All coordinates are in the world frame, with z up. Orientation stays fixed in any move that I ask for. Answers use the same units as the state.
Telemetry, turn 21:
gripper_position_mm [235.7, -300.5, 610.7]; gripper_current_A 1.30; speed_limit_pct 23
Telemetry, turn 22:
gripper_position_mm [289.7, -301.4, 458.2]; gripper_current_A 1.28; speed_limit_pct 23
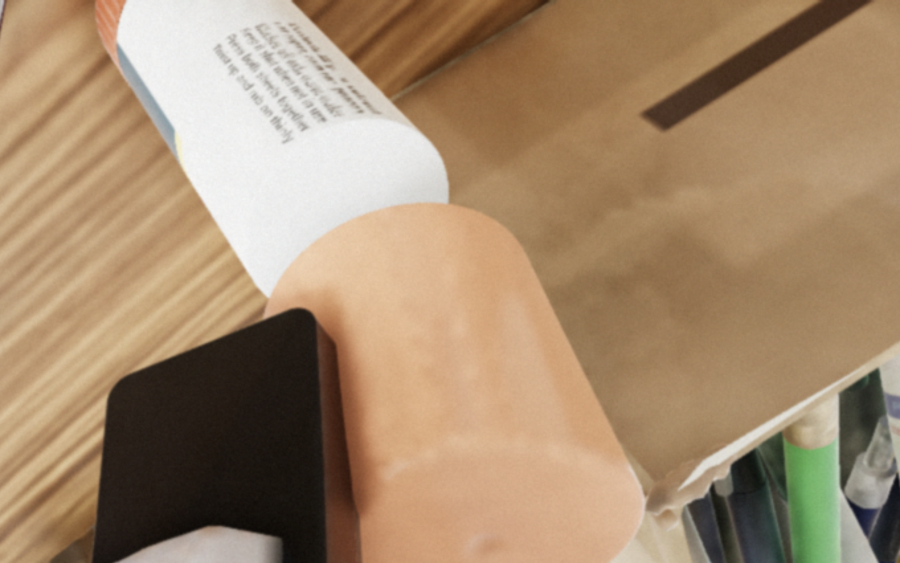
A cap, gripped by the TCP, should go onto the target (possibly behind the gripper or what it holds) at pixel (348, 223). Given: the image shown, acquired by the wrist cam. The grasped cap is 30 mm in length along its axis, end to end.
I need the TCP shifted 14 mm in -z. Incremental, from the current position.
[0.0, 0.0, -14.0]
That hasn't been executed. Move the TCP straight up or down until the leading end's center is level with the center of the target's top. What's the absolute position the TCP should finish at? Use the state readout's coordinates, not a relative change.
[289.7, -301.4, 431.3]
